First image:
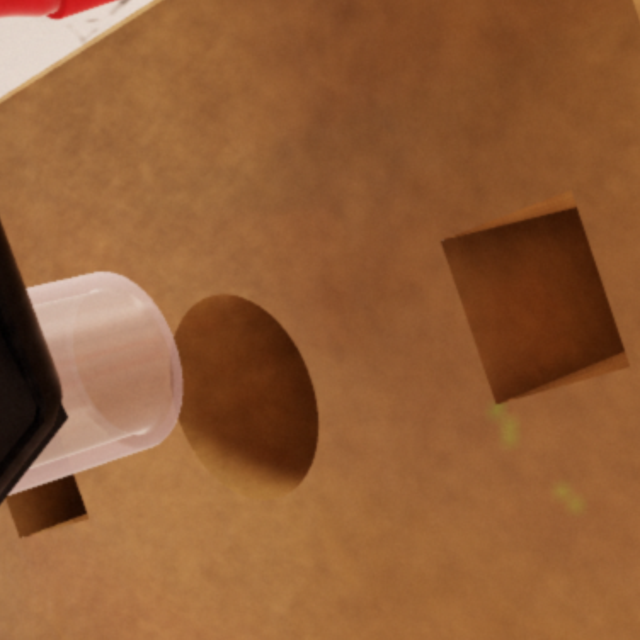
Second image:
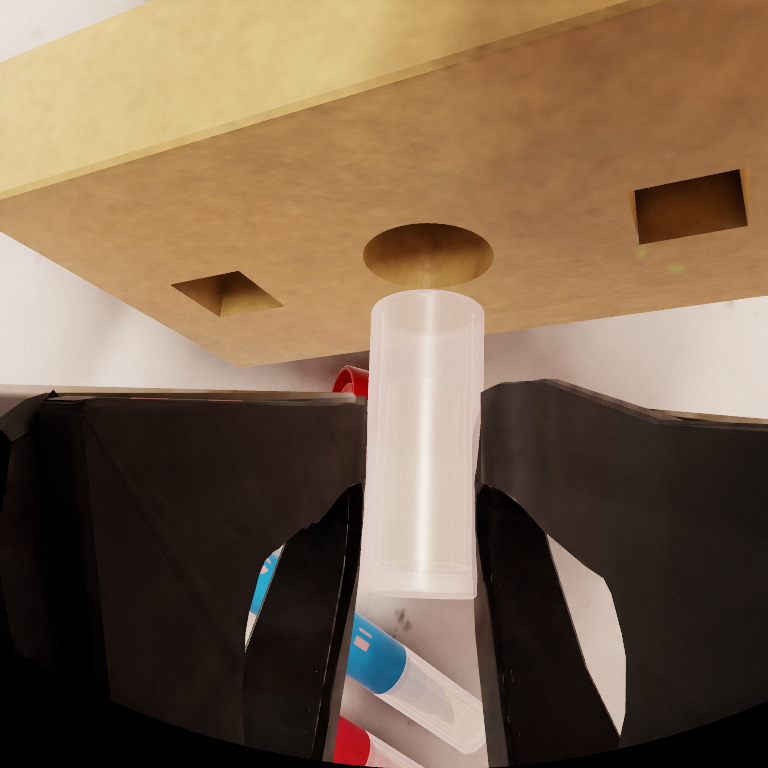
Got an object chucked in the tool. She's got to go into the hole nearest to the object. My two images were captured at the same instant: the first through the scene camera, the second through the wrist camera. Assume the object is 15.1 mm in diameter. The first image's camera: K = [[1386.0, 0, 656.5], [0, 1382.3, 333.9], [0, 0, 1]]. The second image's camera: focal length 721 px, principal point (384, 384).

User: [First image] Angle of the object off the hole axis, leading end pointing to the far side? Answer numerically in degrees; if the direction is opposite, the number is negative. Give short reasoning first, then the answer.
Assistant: If it were straight, the object would be seen about 55° from end-on
It's seen about 56° from end-on
Its tail end leans 56 - 55 = 1° to the far side, so its leading end points to the near side
So: -1
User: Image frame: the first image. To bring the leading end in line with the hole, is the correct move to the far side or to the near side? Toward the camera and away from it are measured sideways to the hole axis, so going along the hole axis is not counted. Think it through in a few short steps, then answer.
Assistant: The first image: leading end at (122, 360), hole at (241, 398)
The second image: leading end at (427, 314), hole at (428, 258)
Let g be the gap along the axis, d the offset away from the first image's camera, and s the offset downward in the first image
s ≈ -6.1 mm
In the first image it looks 7.9 mm out along the axis: 0.78 g + 0.62 d + 0.02 s = 7.9
In the second image it looks 0.1 mm across the axis (right is positive): -0.94 d + 0.34 s = 0.1
Solving: g = 12.1 mm, d = -2.3 mm
So: far side
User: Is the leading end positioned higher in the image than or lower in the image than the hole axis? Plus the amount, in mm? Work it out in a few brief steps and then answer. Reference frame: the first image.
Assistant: Leading end at (122, 360), hole at (241, 398)
Gap along the axis ≈ 12.1 mm
Pushed straight in, it lands at (236, 329)
Its miss has a component of 67.6 px toward the top of the picture
Scale that way ≈ 11.06 px/mm
Offset = 67.6 / 11.06 = 6.1 mm
So: higher, 6.1 mm
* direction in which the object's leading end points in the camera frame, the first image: [0.53, -0.22, 0.82]
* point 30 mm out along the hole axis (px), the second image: (424, 455)
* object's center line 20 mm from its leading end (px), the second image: (424, 459)
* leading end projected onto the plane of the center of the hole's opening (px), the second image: (429, 235)
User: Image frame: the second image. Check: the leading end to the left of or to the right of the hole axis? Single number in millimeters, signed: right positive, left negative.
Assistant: 0.1
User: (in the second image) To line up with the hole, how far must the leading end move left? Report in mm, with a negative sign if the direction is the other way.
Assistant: 0.1
